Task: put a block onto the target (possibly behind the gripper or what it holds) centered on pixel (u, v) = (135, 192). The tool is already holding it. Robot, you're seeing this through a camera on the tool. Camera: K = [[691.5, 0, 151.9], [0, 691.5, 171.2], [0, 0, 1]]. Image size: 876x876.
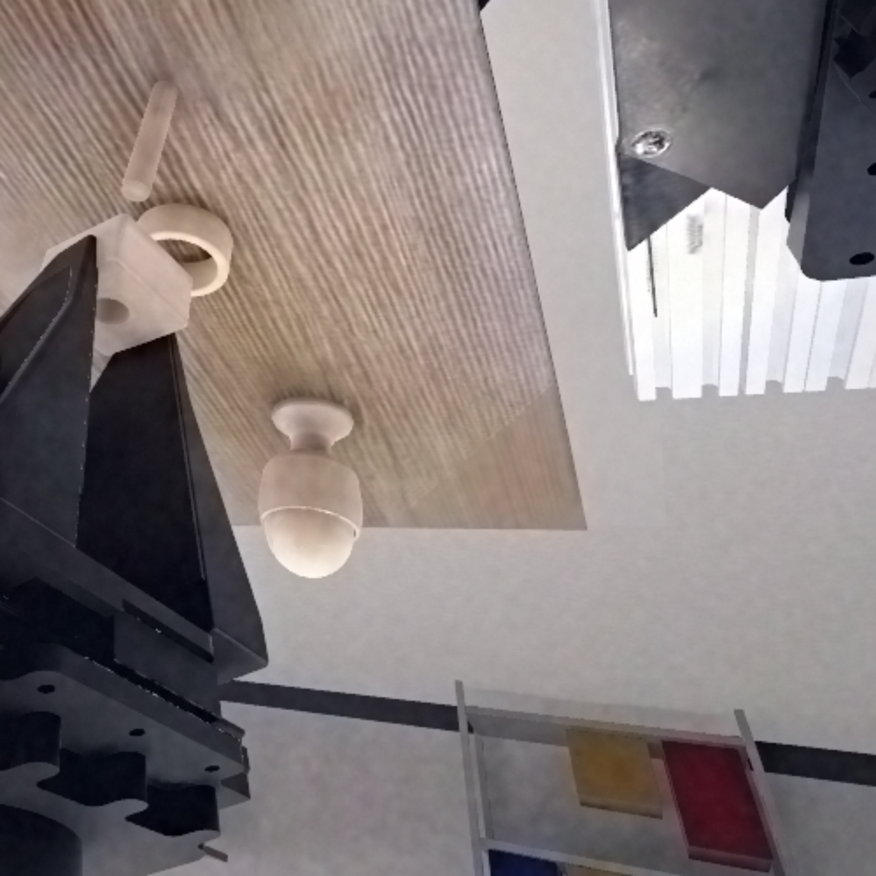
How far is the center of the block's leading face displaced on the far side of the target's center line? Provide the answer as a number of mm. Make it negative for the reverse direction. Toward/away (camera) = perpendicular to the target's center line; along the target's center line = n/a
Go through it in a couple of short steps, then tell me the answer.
Leading end at (120, 265), target at (135, 192)
Gap along the axis ≈ 25.2 mm
Pushed straight on, it lands at (139, 198)
Its miss has a component of 5.3 px farther from the camera
Scale that way ≈ 2.34 px/mm
Offset = 5.3 / 2.34 = 2.3 mm
=> 2.3

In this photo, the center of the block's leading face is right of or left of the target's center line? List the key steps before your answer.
Leading end at (120, 265), target at (135, 192)
Gap along the axis ≈ 25.2 mm
Pushed straight on, it lands at (139, 198)
Its miss has a component of 6.0 px right
Scale that way ≈ 3.42 px/mm
Offset = 6.0 / 3.42 = 1.8 mm
=> right

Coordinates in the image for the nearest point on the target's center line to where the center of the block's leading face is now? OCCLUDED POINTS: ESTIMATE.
(115, 258)

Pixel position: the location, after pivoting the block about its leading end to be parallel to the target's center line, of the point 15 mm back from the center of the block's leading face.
(107, 311)

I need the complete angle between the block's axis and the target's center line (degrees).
4 degrees
